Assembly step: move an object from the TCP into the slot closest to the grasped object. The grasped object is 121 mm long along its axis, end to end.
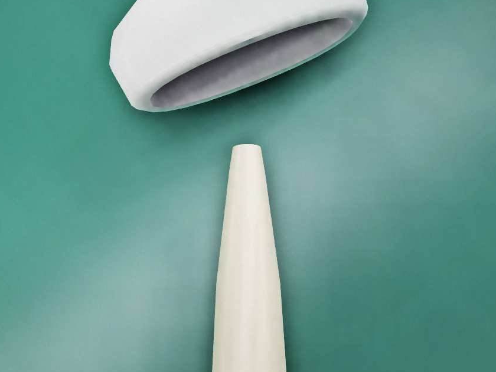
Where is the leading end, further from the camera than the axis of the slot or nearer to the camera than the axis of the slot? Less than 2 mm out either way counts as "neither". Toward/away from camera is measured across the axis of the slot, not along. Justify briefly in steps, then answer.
Leading end at (246, 147), slot at (250, 64)
Gap along the axis ≈ 8.2 mm
Pushed straight in, it lands at (217, 74)
Its miss has a component of 4.1 px nearer to the camera
Scale that way ≈ 3.92 px/mm
Offset = 4.1 / 3.92 = 1.0 mm
Final answer: neither

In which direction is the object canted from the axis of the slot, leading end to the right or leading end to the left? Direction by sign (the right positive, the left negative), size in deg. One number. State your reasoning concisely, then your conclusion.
Leading end at (246, 147)
20 mm back along its center line: (248, 363)
If it were straight, that would be at (326, 348)
The difference has a component of 76.6 px to the left
At about 11.06 px/mm, that's 76.6 / 11.06 = 6.9 mm
Its tail end leans asin(6.9 / 20) = 20° that way, so its leading end points to the right
Final answer: 20

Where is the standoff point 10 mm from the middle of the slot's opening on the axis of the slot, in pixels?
(287, 152)

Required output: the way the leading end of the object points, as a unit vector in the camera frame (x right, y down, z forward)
[0.00, -0.98, 0.19]
